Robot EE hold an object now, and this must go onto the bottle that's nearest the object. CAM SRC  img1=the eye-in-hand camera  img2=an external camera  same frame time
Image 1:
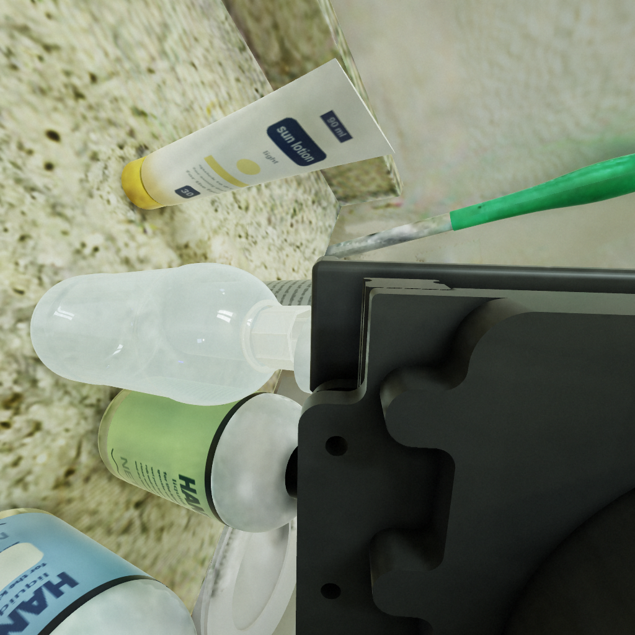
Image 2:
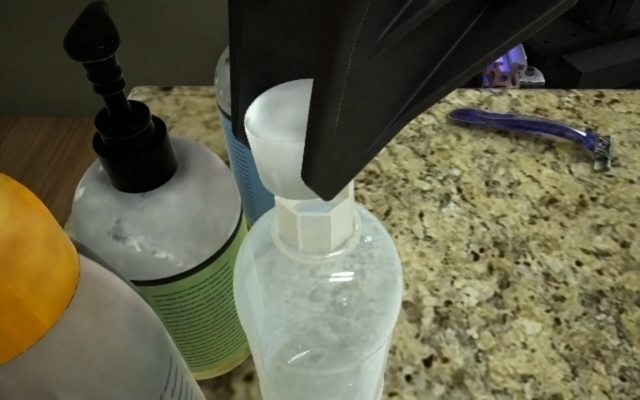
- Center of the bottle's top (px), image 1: (307, 338)
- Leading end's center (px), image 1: (315, 351)
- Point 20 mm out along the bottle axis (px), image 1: (357, 340)
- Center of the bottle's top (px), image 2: (314, 186)
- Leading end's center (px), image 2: (310, 164)
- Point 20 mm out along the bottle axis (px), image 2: (312, 131)
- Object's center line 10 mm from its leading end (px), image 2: (303, 135)
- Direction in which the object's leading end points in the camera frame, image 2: [0.16, 0.71, 0.69]
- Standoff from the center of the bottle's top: 4.4 mm
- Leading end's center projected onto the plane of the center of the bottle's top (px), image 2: (310, 175)
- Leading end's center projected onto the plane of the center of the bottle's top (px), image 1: (305, 350)
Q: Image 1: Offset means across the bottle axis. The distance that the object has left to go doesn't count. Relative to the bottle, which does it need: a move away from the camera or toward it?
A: away
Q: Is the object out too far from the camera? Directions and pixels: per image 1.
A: No
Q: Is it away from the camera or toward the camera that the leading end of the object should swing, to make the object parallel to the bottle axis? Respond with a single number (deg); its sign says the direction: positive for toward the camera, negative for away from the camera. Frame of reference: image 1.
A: -6
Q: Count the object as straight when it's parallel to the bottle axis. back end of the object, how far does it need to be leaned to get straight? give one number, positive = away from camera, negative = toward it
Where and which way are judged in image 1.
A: -6°
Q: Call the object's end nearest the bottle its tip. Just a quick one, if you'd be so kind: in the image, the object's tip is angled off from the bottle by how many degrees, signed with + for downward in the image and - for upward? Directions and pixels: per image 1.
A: -7°
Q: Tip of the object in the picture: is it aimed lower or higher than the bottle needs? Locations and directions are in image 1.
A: higher
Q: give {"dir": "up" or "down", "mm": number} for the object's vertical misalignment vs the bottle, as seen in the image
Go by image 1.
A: {"dir": "down", "mm": 4.3}
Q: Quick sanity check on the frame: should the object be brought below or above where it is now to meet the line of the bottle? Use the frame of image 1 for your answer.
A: Above
